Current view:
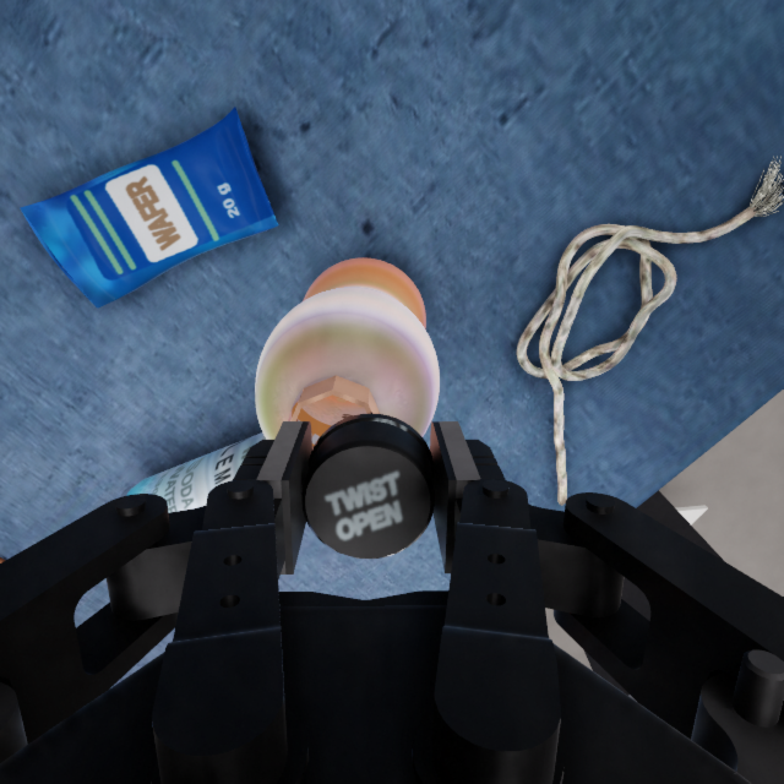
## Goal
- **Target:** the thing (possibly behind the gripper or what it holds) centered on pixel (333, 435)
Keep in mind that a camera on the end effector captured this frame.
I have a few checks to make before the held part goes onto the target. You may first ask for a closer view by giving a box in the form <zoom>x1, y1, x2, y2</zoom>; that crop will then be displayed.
<zoom>260, 300, 580, 620</zoom>
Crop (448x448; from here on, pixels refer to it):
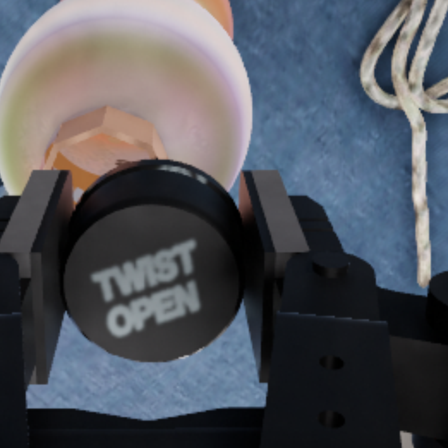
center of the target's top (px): (103, 189)
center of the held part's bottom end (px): (156, 242)
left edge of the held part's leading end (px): (67, 232)
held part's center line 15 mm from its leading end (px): (154, 280)
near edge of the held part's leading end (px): (167, 159)
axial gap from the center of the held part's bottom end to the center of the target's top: 16.2 mm
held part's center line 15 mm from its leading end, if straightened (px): (154, 282)
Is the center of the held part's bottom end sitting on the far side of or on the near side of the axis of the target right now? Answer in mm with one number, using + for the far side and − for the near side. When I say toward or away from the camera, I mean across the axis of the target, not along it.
2.3
